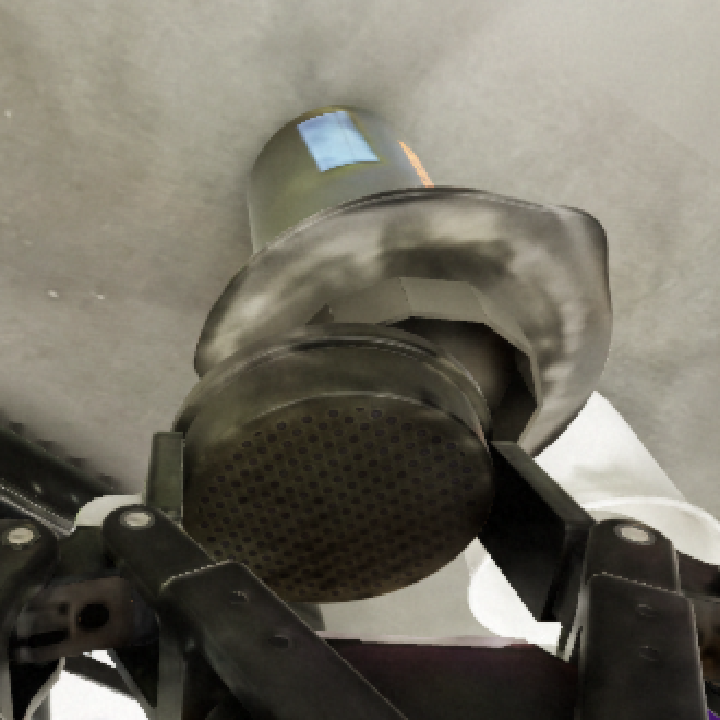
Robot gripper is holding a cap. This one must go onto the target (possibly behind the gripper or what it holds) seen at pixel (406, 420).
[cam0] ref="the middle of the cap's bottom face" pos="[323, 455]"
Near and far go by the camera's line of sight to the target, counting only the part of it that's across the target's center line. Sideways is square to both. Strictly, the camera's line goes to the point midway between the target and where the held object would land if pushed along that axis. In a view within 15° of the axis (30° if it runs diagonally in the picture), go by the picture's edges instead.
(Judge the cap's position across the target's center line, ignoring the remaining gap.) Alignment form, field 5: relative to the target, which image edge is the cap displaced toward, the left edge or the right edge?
Left edge

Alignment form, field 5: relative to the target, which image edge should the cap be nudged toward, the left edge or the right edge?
Right edge

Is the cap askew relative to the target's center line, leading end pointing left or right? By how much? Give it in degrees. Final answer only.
0.0°

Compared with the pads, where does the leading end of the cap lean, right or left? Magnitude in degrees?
left, 0.2°
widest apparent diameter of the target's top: 271 px
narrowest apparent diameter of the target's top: 186 px
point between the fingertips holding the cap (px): [323, 458]
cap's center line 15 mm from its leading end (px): [333, 502]
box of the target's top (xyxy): [277, 310, 541, 506]
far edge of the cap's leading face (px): [354, 549]
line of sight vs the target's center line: 43.8°
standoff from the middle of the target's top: 10.2 mm
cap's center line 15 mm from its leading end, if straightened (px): [333, 502]
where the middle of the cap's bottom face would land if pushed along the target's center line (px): [318, 426]
